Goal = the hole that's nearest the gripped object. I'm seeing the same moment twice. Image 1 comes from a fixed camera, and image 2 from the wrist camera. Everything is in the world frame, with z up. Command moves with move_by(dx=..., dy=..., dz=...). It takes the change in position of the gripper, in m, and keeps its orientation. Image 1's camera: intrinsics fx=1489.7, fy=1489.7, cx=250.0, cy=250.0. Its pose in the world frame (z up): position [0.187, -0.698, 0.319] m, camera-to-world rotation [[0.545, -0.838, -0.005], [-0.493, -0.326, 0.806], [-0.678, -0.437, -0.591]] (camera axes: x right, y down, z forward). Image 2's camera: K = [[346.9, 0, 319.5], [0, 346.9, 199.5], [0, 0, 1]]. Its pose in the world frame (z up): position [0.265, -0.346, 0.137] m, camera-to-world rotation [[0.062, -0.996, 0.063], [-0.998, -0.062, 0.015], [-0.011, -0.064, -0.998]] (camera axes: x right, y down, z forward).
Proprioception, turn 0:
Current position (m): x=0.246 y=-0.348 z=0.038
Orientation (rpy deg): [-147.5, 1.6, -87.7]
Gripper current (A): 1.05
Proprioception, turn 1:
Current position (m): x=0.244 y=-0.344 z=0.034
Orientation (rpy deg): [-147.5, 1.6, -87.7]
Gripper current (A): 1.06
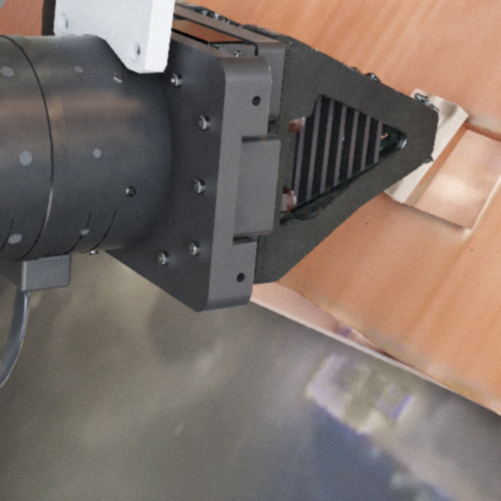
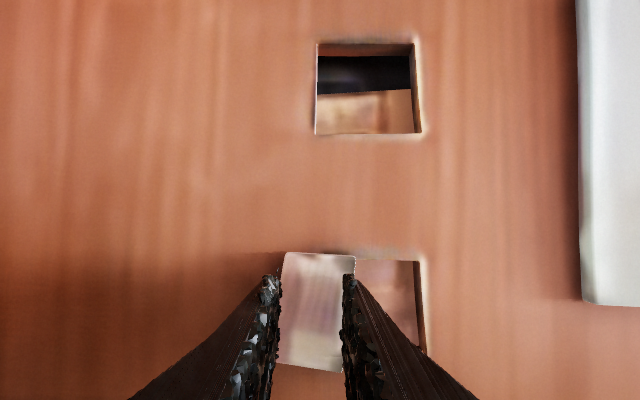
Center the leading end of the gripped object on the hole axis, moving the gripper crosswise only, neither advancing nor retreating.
move_by(dx=0.000, dy=-0.018, dz=0.000)
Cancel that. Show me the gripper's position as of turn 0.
x=0.246 y=-0.348 z=0.038
